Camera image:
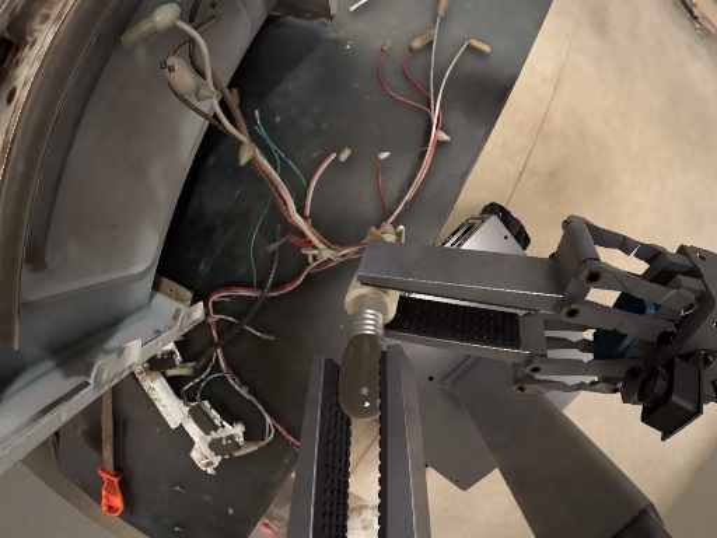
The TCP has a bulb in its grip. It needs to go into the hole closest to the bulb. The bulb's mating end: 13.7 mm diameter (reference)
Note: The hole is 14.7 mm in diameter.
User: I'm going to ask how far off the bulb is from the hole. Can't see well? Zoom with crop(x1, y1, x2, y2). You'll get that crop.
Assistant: crop(240, 230, 440, 430)
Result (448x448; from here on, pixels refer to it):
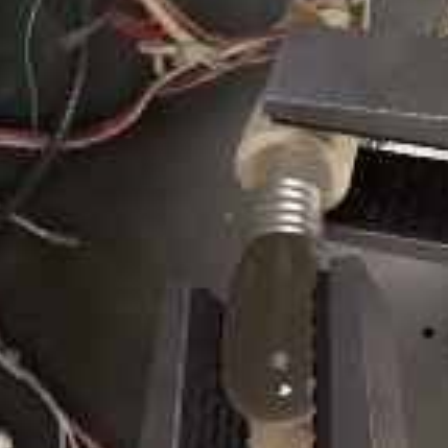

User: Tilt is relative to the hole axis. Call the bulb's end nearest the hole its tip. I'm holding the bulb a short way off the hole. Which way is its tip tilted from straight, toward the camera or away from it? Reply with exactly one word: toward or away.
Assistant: toward

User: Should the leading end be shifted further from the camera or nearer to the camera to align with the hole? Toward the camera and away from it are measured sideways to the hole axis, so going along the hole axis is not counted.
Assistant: Further

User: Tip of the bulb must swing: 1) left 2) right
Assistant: 2

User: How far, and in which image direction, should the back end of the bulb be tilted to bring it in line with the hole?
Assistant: 12° to the left

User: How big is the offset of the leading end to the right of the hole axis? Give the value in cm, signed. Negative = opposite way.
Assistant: -0.08

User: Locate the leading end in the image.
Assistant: [285, 177]

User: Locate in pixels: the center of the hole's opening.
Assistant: [290, 176]

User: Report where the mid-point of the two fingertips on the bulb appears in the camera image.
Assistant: [281, 315]

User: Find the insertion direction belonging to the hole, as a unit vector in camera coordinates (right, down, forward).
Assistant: [0.24, -0.60, 0.76]

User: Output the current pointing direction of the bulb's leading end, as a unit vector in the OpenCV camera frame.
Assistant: [0.05, -0.71, 0.70]

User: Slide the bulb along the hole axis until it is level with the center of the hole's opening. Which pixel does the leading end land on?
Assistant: [288, 168]

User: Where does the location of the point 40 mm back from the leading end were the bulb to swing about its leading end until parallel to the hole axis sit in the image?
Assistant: [224, 365]

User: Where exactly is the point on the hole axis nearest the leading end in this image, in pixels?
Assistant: [287, 185]
